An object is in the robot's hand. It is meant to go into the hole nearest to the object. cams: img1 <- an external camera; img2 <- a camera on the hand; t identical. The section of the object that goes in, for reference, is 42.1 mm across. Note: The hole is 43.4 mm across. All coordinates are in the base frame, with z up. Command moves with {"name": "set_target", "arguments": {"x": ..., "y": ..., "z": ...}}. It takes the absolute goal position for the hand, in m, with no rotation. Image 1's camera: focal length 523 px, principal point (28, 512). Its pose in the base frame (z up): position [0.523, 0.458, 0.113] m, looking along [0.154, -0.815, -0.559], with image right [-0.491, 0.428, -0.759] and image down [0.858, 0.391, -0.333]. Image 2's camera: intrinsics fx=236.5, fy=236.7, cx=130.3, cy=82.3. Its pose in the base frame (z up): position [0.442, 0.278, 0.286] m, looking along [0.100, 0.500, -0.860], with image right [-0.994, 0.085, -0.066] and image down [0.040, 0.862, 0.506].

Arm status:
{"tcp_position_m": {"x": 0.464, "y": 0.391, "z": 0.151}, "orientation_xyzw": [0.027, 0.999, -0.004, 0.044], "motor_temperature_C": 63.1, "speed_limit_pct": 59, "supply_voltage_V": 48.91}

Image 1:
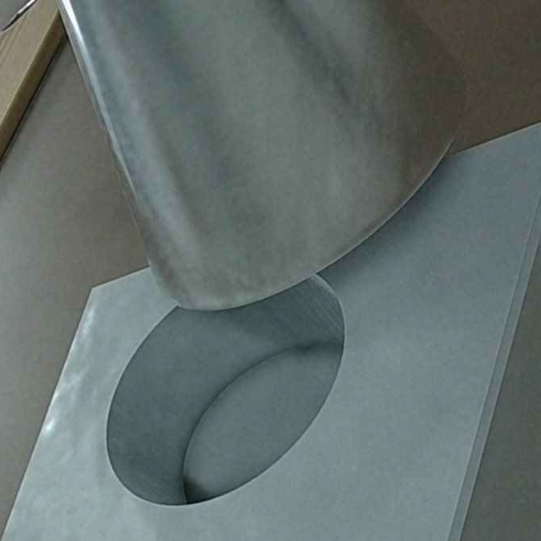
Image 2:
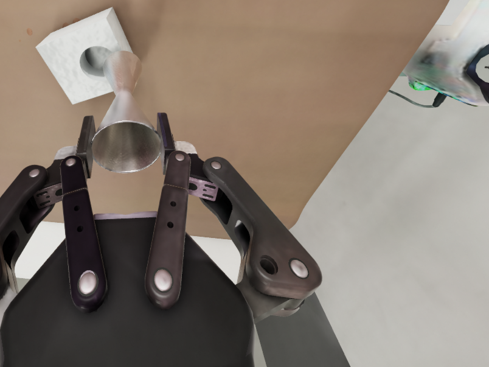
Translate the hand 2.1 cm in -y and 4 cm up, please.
{"name": "set_target", "arguments": {"x": 0.464, "y": 0.370, "z": 0.191}}
